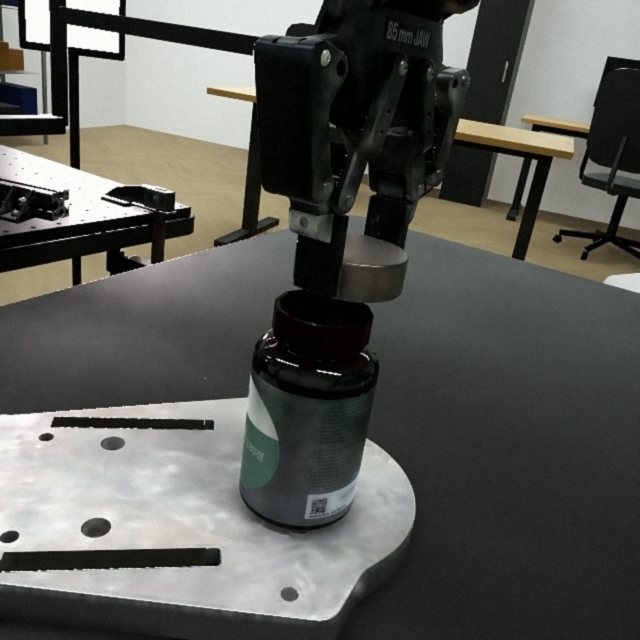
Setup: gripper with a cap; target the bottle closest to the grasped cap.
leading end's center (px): [347, 282]
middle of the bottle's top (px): [324, 307]
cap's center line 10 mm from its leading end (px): [350, 262]
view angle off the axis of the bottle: 68°
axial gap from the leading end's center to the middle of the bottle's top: 10.5 mm
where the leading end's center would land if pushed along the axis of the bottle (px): [344, 301]
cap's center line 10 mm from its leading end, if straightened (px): [350, 263]
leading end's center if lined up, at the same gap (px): [327, 286]

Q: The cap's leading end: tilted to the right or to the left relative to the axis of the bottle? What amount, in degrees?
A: 0°

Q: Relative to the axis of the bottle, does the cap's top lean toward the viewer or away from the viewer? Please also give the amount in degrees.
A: away, 1°

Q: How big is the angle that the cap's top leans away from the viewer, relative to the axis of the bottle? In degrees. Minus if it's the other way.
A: 1

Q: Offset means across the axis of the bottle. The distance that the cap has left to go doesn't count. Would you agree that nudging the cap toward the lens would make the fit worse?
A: No
